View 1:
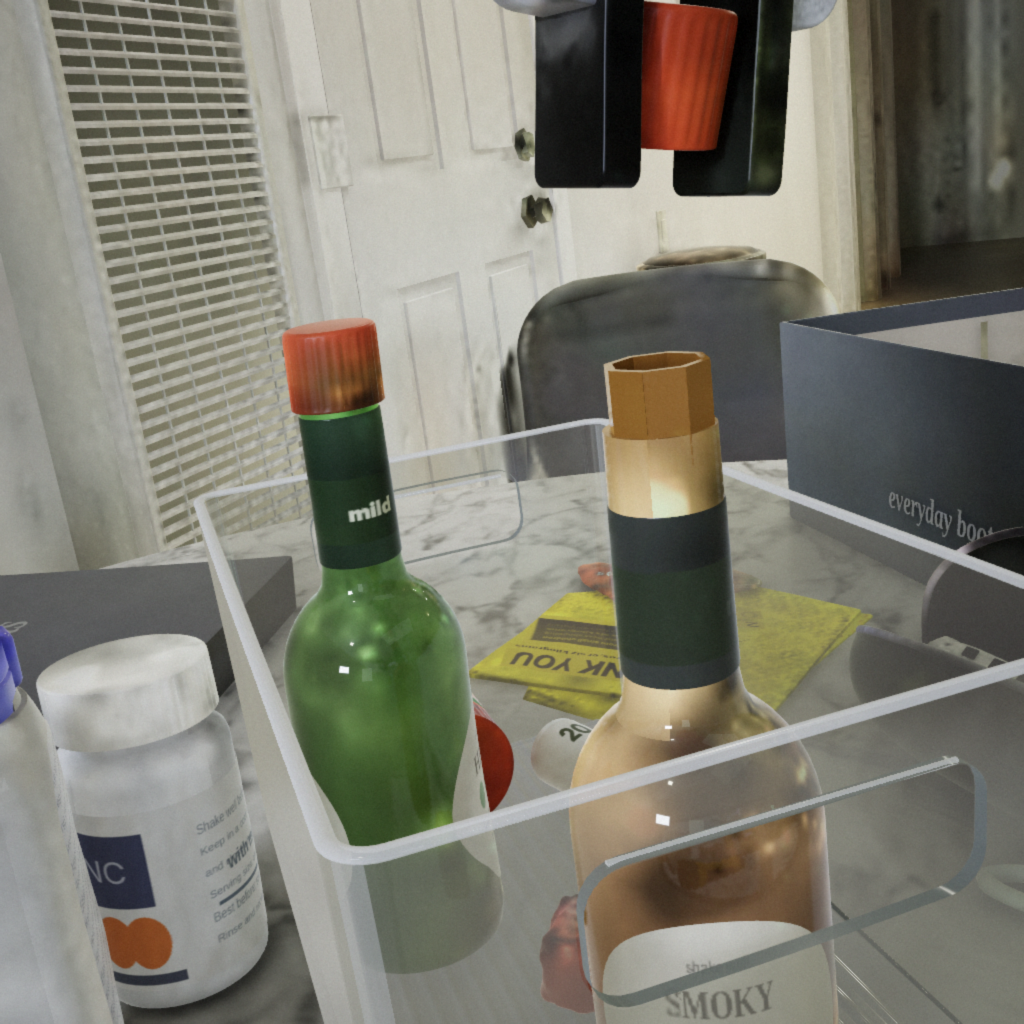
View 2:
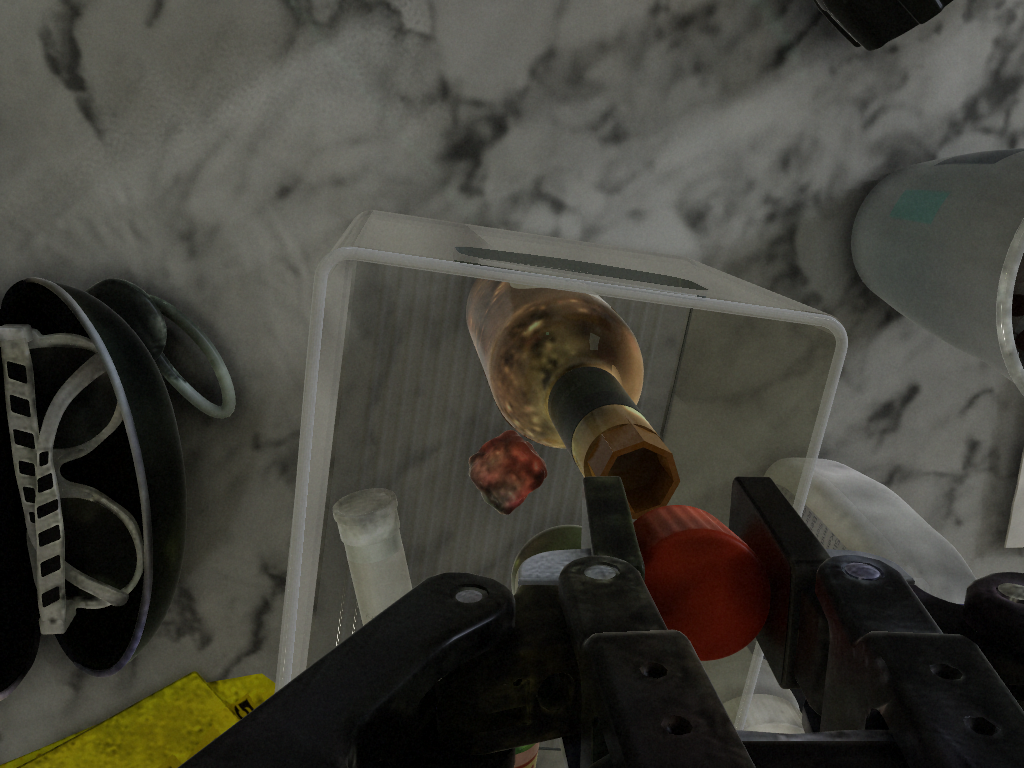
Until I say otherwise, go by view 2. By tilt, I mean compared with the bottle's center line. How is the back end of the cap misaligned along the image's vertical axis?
Tilted up
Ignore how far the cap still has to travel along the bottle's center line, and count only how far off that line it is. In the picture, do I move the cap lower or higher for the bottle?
Move it higher in the picture.
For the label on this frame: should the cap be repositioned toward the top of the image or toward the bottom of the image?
Top
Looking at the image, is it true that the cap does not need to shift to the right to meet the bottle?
No
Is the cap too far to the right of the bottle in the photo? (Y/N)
N
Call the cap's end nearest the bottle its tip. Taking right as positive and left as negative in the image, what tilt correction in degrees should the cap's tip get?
-6°
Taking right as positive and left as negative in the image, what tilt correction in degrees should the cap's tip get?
-6°
